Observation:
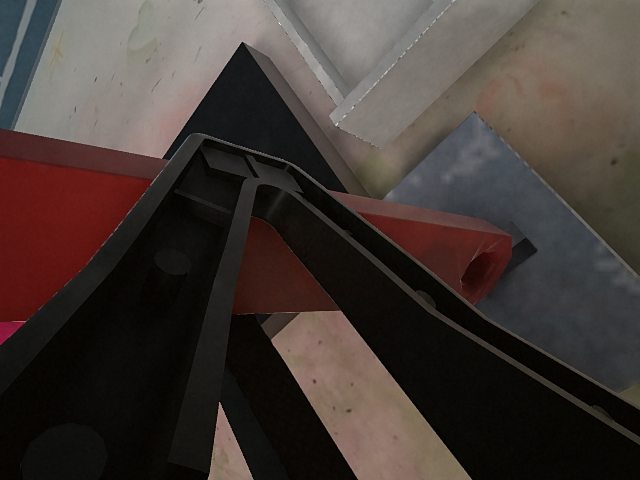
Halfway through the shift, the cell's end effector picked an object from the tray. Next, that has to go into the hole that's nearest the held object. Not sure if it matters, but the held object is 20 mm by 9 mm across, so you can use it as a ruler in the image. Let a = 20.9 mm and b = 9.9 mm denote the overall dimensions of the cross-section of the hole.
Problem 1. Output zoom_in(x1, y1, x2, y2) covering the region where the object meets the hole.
zoom_in(400, 170, 580, 350)
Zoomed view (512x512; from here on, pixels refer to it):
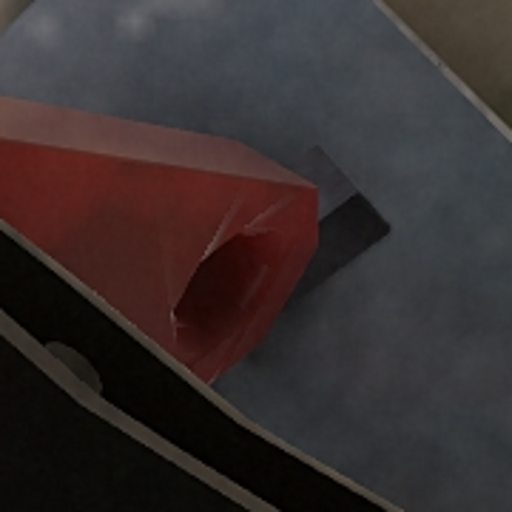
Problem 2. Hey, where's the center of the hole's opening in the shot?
(257, 260)
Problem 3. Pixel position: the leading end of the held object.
(251, 267)
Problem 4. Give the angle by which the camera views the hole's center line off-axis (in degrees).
16 degrees
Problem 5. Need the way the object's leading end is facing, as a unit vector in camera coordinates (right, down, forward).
[0.78, 0.07, 0.62]
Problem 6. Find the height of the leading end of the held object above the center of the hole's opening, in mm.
2.0 mm
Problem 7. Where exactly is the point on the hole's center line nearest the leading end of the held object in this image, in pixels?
(251, 259)
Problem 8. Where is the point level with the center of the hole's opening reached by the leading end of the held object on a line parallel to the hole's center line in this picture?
(257, 268)
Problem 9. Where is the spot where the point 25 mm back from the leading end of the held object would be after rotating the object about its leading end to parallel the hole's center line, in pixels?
(148, 252)
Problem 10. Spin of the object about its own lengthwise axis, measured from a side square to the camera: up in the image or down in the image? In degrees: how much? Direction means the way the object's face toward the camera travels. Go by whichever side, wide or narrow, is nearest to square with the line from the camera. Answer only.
Down, 27 degrees
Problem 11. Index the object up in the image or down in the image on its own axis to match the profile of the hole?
Down
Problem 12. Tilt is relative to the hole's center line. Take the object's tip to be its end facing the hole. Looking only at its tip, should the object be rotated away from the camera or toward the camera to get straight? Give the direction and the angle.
Away from the camera, 14°
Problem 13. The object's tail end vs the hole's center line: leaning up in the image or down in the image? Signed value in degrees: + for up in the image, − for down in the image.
-2
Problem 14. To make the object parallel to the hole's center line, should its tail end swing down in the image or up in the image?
Up
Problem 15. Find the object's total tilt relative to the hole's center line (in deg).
14 degrees
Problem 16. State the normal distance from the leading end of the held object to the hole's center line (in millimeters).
0.7 mm
